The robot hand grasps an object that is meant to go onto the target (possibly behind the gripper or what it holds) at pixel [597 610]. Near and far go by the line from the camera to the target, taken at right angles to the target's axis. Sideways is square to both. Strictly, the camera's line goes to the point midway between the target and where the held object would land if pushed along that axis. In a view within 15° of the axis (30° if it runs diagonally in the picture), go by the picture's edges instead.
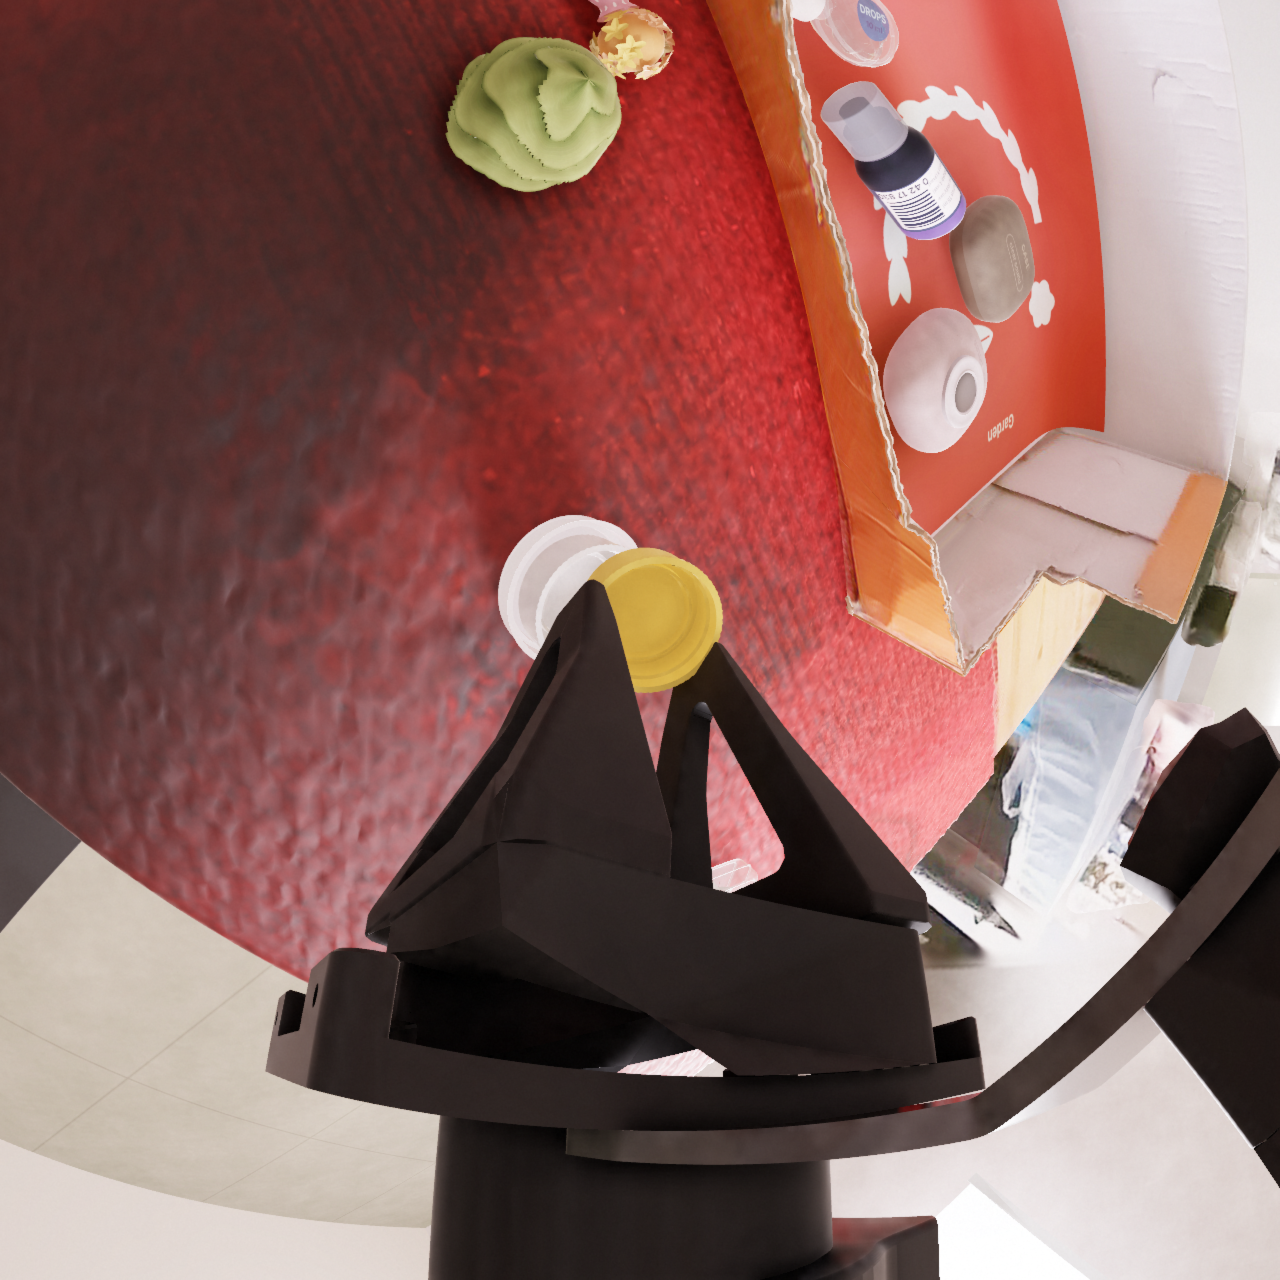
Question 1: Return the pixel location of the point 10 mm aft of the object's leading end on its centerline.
(651, 622)

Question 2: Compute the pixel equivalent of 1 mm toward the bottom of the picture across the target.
4.0

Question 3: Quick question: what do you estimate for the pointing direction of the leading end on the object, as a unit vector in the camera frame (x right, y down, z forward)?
[-0.26, -0.37, 0.89]

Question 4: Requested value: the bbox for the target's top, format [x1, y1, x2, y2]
[535, 544, 654, 672]

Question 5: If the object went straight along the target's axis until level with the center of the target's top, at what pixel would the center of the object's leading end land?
(609, 588)

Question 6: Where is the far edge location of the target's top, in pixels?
(640, 638)

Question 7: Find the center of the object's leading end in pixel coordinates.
(639, 607)

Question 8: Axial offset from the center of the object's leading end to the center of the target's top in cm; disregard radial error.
1.36 cm

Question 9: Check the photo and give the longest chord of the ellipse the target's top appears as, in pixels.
137 px

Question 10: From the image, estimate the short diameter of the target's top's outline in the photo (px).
108 px

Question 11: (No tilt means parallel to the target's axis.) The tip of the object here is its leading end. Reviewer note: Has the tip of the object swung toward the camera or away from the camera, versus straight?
The tip has swung 17° away from the camera.

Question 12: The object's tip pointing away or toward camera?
away
